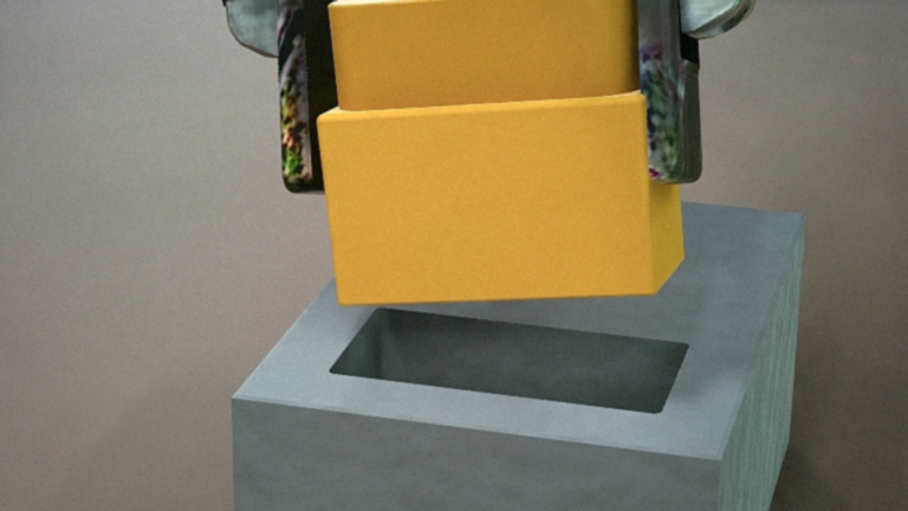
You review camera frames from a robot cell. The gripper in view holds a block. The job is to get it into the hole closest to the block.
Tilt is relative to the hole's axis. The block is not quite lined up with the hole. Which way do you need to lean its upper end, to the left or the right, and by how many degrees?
To the right, 7°
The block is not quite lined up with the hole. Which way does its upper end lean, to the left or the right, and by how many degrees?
To the left, 7°
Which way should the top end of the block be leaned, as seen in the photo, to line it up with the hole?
Right
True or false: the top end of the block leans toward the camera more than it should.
False
